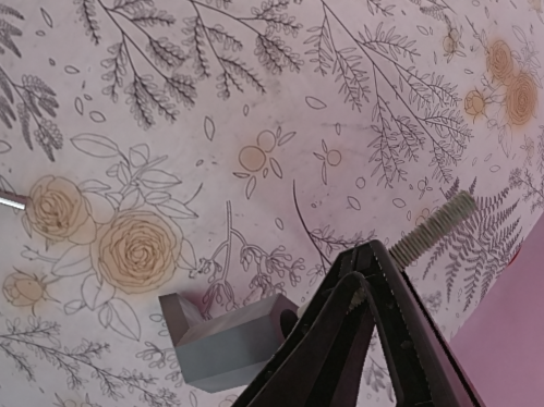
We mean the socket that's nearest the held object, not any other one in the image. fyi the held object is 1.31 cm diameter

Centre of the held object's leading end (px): [309, 326]
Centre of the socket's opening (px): [293, 329]
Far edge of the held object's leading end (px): [316, 325]
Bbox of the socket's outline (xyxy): [280, 308, 305, 351]
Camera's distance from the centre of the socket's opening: 13.5 cm
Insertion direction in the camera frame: [-0.89, 0.39, 0.23]
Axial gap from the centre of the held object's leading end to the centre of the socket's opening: 11 mm
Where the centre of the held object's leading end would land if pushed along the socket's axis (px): [281, 336]
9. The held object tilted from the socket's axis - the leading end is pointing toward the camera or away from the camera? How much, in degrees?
8 degrees toward
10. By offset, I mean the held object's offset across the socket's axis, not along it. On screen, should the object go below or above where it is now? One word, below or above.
above
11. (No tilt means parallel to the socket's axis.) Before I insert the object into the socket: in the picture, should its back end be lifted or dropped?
Dropped
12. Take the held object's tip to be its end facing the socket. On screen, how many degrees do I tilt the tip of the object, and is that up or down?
17°, up
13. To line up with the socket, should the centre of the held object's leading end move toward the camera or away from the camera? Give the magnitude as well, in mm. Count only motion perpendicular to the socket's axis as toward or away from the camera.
9 mm away
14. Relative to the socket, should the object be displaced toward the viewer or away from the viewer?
Away from the viewer
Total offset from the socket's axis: 9 mm
